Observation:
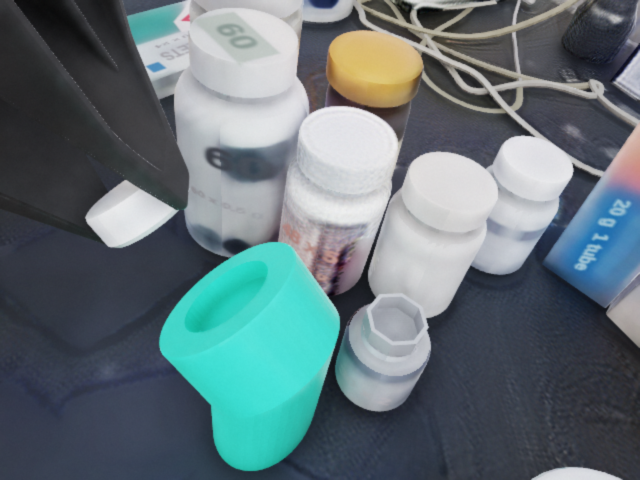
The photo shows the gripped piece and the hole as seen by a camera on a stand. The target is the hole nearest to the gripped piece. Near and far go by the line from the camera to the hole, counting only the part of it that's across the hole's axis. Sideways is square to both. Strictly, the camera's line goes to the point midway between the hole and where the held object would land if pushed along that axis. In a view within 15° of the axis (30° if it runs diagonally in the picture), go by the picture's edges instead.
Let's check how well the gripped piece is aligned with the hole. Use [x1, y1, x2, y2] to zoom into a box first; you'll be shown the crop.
[70, 120, 360, 410]
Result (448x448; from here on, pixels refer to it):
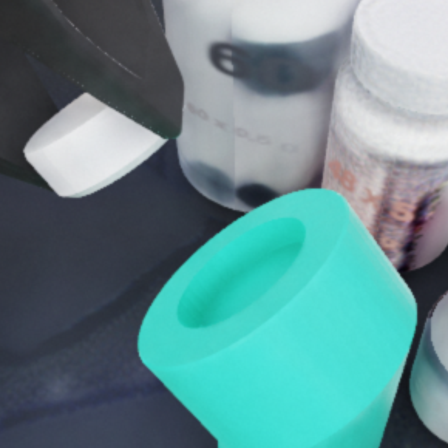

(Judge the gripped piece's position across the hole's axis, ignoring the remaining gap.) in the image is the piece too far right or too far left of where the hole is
too far left

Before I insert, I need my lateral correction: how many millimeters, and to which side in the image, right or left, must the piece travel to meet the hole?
2.5 mm, right

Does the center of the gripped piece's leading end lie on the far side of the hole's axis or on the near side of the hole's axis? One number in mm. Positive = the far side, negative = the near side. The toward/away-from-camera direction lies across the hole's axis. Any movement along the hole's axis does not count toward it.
4.4

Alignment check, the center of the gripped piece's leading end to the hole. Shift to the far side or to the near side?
near side

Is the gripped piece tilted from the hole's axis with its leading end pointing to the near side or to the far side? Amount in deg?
1 degree to the far side

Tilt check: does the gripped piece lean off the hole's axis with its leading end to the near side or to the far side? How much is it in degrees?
1 degree to the far side

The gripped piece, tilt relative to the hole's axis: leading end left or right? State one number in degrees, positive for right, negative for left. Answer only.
-1

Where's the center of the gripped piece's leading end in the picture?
(126, 153)

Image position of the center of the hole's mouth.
(240, 269)

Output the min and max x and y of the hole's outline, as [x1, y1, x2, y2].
[176, 217, 305, 328]

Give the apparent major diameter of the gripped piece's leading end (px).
153

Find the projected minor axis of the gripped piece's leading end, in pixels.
33

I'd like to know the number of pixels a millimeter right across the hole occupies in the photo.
5.3

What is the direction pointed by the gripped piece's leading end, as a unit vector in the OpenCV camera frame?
[0.50, 0.76, 0.42]

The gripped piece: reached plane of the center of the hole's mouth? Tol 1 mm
no

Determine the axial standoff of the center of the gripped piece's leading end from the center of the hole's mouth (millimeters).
29.9

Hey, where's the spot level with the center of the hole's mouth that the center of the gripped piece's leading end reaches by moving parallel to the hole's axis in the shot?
(225, 271)
